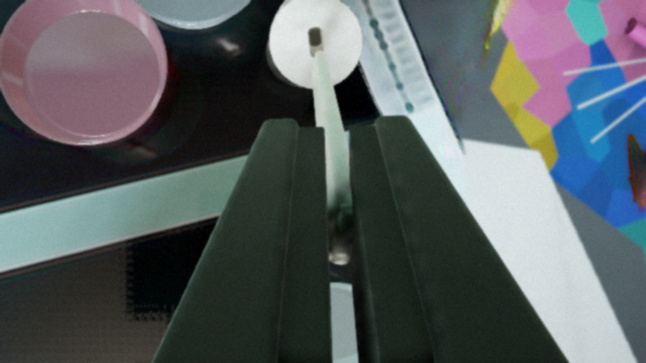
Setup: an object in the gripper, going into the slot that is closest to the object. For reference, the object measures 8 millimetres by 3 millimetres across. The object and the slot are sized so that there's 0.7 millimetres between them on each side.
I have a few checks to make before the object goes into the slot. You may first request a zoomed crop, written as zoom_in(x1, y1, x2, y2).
zoom_in(250, 0, 360, 110)
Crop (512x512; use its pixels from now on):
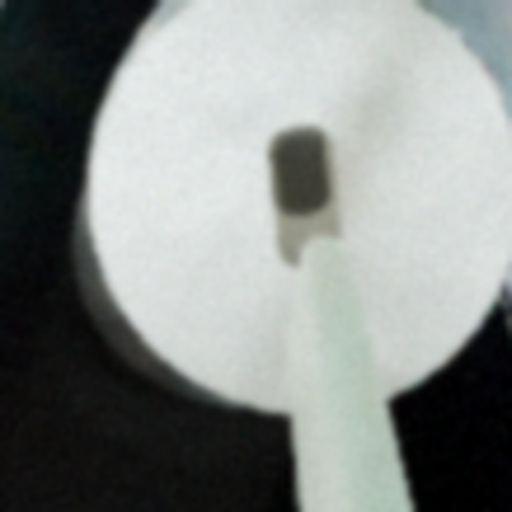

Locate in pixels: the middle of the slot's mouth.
[305, 197]

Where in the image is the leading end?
[318, 304]

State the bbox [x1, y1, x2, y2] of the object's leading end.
[285, 236, 350, 370]

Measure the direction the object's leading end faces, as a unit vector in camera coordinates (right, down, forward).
[-0.03, -0.35, 0.93]

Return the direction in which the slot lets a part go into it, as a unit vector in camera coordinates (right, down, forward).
[-0.03, -0.33, 0.94]

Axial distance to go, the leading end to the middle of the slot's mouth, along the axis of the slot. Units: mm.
Hard to tell from nearly end-on: about 8 to 28 mm. A side view would help.

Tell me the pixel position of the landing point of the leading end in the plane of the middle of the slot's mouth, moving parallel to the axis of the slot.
[308, 248]

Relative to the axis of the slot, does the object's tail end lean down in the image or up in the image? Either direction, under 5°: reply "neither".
neither

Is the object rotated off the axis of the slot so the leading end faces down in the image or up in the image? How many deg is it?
Up, 1°

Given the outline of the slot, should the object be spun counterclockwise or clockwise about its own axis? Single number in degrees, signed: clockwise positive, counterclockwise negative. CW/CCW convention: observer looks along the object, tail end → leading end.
-16

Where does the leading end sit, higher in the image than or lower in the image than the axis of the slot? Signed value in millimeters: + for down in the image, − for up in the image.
3.4
